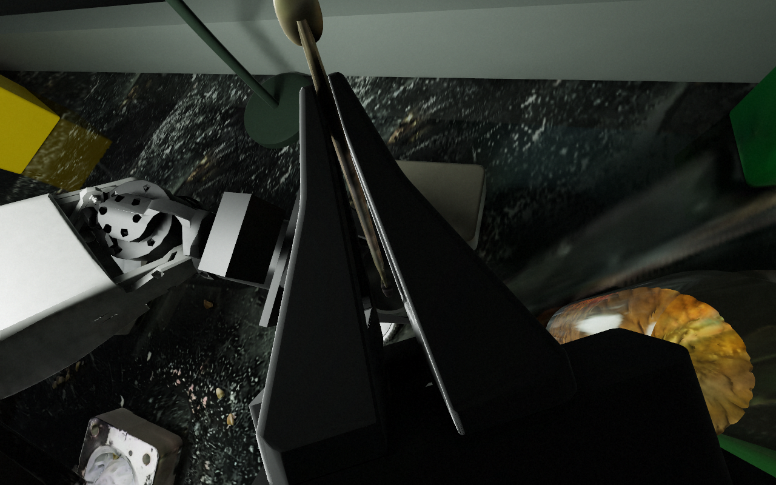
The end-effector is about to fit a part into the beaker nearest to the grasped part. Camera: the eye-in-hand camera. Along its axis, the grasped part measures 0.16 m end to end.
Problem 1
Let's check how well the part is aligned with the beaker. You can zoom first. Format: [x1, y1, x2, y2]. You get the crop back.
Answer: [280, 190, 490, 400]
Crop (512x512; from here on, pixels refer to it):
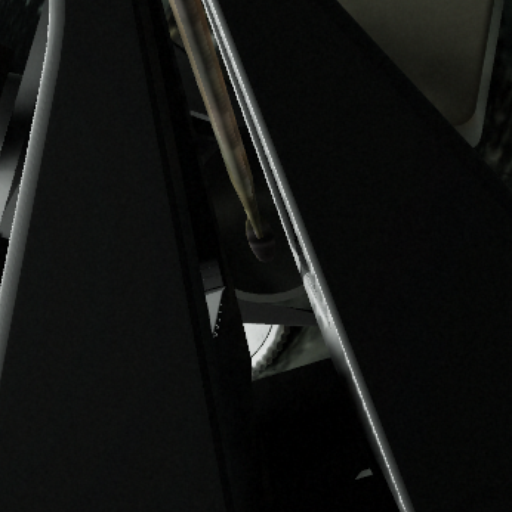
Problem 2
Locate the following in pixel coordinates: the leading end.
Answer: (268, 262)
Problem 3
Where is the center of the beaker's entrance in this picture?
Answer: (265, 209)
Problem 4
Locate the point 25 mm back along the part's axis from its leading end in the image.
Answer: (254, 218)
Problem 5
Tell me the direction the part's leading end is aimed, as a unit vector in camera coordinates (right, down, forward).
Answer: [0.13, 0.53, 0.84]
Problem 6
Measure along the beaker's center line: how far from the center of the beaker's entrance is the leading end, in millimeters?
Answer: 0.5 mm
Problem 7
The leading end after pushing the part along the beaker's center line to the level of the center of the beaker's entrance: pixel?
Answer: (269, 262)
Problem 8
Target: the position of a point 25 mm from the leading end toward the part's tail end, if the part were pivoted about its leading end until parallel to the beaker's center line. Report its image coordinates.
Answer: (236, 253)
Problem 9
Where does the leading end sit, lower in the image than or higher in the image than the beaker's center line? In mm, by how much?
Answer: 12.0 mm lower
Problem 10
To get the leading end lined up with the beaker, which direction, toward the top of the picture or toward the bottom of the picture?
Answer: up
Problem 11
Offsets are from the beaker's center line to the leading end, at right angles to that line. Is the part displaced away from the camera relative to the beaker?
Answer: No
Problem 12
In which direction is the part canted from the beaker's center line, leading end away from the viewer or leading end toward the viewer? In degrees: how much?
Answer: 1 degree away
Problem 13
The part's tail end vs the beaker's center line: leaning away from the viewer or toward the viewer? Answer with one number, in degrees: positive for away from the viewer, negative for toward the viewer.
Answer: -1
